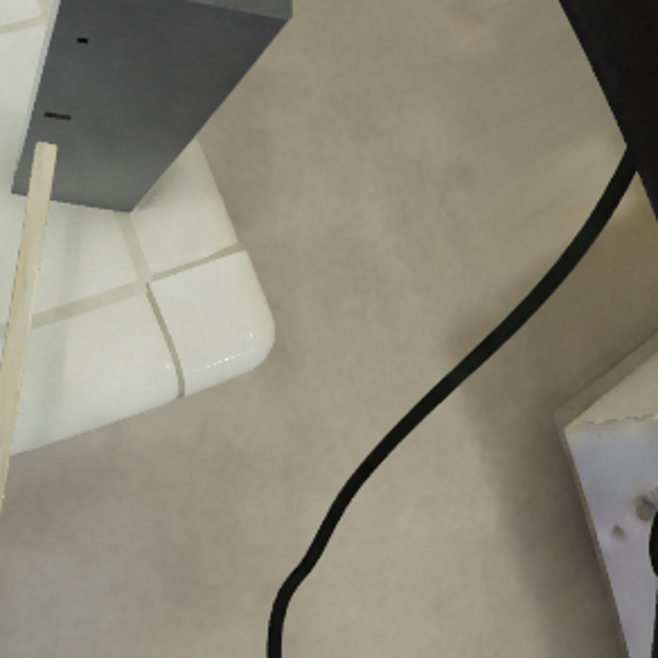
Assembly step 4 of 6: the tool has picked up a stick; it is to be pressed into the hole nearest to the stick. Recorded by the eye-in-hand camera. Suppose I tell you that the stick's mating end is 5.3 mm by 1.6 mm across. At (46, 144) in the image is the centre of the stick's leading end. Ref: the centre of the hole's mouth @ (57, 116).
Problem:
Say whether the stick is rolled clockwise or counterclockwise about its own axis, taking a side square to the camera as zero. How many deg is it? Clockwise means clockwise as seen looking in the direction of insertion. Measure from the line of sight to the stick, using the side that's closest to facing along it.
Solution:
Unclear from this view: somewhere between 30.0° clockwise and 18.0° counterclockwise. I'd look again from closer, or from another side.

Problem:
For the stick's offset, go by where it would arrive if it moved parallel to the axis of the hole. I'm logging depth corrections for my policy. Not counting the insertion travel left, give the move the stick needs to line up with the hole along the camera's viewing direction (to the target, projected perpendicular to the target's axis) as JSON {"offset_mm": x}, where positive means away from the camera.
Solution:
{"offset_mm": 9.0}

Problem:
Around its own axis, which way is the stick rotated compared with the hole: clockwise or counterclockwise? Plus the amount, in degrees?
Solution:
Hard to tell from this view: probably between 13.0° clockwise and 34.0° counterclockwise. I'd look again from closer, or from another side.

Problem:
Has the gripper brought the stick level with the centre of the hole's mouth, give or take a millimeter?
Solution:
no
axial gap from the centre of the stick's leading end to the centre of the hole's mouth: 10.9 mm
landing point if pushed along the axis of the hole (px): (53, 102)
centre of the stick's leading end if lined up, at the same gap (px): (51, 156)
